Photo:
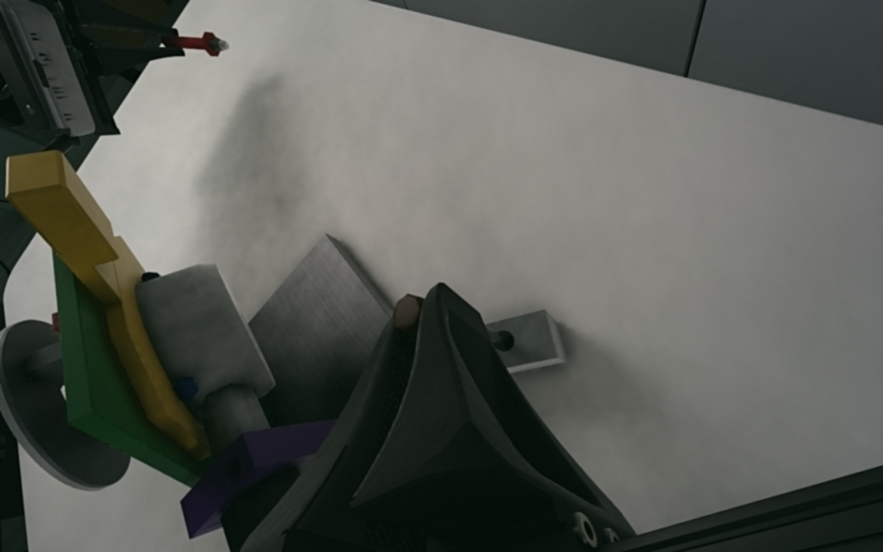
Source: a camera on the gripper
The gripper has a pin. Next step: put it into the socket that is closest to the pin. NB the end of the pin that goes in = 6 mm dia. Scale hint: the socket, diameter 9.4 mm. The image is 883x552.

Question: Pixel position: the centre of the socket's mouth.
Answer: (503, 340)
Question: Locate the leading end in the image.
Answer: (498, 338)
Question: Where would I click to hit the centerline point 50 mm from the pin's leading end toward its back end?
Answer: (425, 318)
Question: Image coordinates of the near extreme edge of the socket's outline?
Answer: (513, 344)
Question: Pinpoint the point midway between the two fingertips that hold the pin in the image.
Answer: (432, 316)
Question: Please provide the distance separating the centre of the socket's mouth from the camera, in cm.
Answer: 16.0 cm
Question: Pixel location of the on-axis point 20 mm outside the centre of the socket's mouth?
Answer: (489, 335)
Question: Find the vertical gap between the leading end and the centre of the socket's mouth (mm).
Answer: 3 mm
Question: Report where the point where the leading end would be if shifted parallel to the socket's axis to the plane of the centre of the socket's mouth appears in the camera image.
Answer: (500, 339)
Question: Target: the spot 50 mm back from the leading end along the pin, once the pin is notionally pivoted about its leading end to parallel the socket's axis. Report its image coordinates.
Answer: (453, 321)
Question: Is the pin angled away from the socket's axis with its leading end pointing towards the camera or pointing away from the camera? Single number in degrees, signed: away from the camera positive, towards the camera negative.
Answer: -12
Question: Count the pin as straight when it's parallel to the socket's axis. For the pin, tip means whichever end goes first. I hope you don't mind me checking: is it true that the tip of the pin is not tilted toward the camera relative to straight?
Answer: No
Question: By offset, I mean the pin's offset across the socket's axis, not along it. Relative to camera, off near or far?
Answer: Far
